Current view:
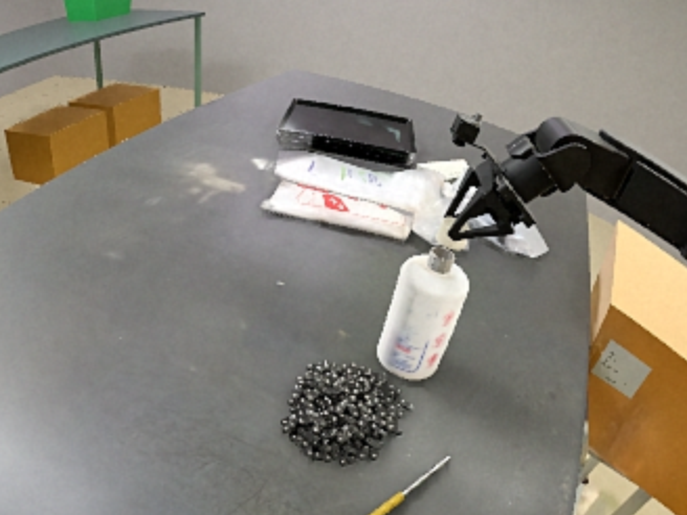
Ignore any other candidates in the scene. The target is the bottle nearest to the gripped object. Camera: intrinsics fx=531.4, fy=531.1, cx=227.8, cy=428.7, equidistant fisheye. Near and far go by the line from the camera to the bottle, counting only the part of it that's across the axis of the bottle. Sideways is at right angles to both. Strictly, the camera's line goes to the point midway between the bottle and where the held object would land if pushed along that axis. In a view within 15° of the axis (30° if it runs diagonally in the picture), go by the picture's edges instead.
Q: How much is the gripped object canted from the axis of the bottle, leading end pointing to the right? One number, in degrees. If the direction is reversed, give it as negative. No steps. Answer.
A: -1
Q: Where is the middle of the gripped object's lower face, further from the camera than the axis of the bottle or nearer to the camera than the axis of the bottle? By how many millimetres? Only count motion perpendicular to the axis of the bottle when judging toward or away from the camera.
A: Can't tell exactly from this view: somewhere between 1.0 mm further and 24.0 mm further. I'd look again from closer, or from another side.
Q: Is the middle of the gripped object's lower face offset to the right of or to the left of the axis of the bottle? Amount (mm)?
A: Hard to tell from this view: probably between 2.0 mm right and 13.0 mm right. I'd look again from closer, or from another side.
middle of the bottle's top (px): [442, 253]
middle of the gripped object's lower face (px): [450, 241]
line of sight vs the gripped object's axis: 61°
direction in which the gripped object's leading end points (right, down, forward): [-0.02, 0.59, 0.81]
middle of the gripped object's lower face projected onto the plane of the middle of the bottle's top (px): [447, 251]
